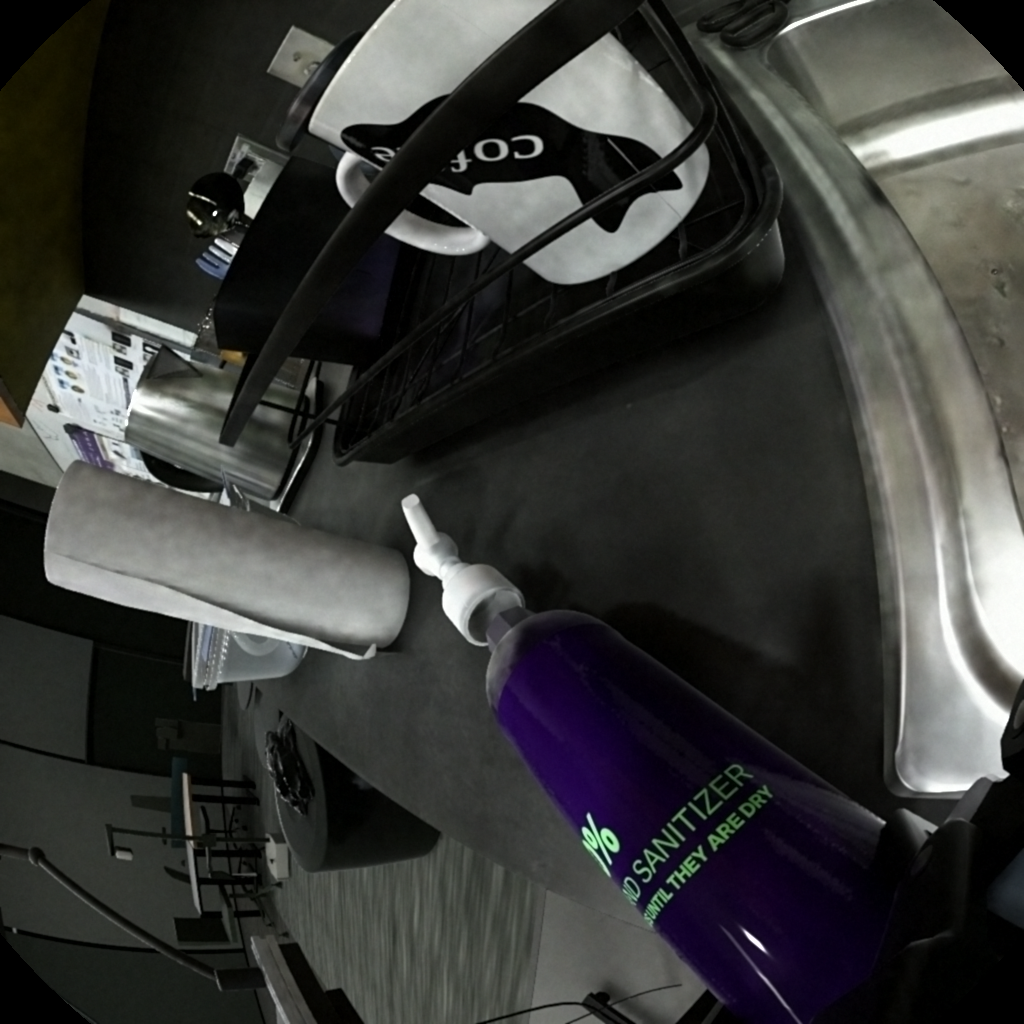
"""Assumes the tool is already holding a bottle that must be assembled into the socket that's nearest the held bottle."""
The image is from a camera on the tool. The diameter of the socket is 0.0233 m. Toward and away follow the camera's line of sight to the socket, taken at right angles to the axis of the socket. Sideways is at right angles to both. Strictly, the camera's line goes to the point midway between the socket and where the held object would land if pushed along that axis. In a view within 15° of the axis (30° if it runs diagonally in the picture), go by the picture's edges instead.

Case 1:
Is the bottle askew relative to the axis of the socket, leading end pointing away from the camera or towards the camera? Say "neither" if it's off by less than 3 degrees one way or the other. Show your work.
Leading end at [512, 631]
50 mm back along its center line: [586, 708]
If it were straight, that would be at [600, 717]
The difference has a component of 13.4 px towards the camera
At about 1.36 px/mm, that's 13.4 / 1.36 = 9.9 mm
Its back end leans asin(9.9 / 50) = 11° that way, so its leading end points away from the camera
Answer: away
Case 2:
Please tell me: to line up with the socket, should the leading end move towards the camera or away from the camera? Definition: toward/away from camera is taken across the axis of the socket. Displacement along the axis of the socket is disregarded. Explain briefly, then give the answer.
Leading end at [512, 631], socket at [495, 617]
Gap along the axis ≈ 6.0 mm
Pushed straight in, it lands at [503, 623]
Its miss has a component of 10.0 px away from the camera
Scale that way ≈ 1.74 px/mm
Offset = 10.0 / 1.74 = 5.7 mm
Answer: towards
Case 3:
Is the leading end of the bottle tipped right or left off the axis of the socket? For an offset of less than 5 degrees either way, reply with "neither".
neither
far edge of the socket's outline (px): [509, 631]
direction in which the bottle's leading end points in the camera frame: [-0.43, -0.25, 0.87]
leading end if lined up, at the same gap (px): [503, 626]
